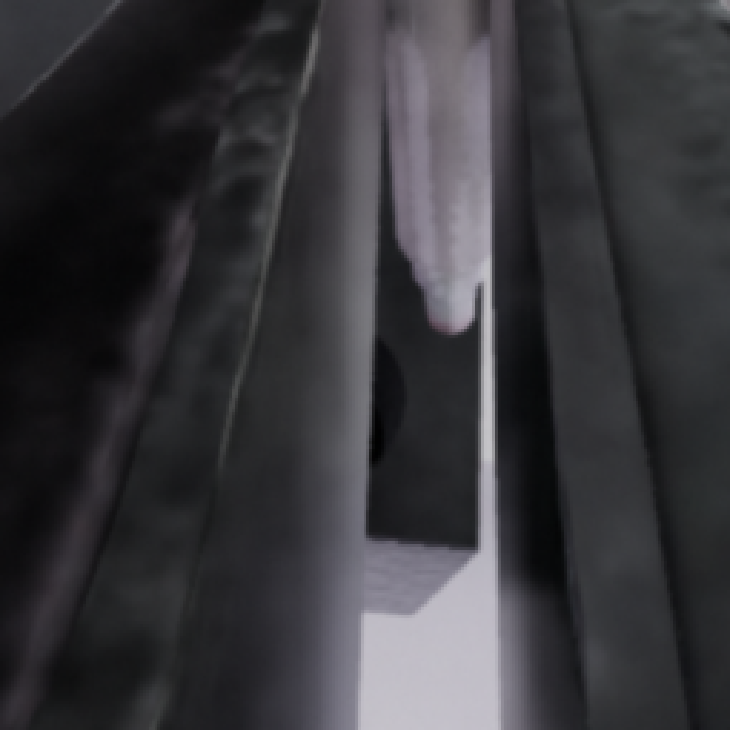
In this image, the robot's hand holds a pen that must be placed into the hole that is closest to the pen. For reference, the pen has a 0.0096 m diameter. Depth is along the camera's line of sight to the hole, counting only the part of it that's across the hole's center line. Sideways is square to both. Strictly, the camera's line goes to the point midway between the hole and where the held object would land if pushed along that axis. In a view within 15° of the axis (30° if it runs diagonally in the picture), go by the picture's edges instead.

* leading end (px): (450,320)
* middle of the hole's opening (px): (331,394)
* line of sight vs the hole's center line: 18°
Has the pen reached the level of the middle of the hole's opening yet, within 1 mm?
no
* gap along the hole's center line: 11.4 mm
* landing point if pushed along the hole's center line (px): (429,360)
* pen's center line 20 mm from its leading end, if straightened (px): (497,233)
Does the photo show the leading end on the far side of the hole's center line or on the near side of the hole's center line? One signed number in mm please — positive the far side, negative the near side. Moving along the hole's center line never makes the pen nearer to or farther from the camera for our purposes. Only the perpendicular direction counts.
7.9
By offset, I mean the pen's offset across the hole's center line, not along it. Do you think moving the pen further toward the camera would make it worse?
No
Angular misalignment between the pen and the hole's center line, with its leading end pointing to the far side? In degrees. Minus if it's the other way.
-11
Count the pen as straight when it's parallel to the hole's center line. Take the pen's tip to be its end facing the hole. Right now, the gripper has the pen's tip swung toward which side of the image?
Right
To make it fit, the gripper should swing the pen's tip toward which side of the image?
Left
